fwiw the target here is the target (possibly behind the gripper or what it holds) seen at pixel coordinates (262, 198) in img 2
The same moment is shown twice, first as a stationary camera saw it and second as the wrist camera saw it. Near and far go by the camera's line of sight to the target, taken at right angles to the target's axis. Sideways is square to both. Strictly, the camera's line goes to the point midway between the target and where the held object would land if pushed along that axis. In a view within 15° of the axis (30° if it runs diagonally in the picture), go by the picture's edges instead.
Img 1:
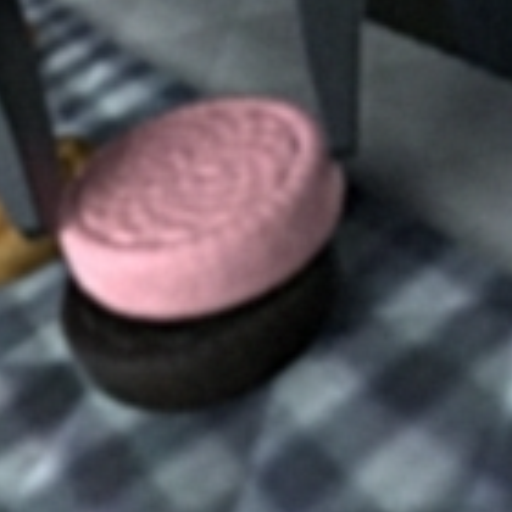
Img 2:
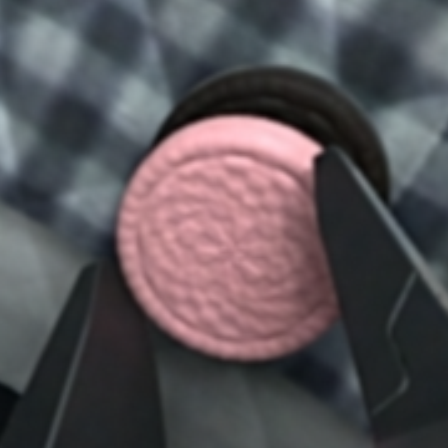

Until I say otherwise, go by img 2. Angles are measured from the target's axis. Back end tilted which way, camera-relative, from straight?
Away from the camera.
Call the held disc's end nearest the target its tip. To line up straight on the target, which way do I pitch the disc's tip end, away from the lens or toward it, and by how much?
Away from the lens, 4°
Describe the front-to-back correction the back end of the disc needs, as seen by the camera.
Leaning toward the camera
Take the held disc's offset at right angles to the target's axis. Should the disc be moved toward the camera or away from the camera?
toward the camera
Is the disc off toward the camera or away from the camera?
away from the camera
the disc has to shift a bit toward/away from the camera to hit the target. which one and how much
toward, 5.4 mm
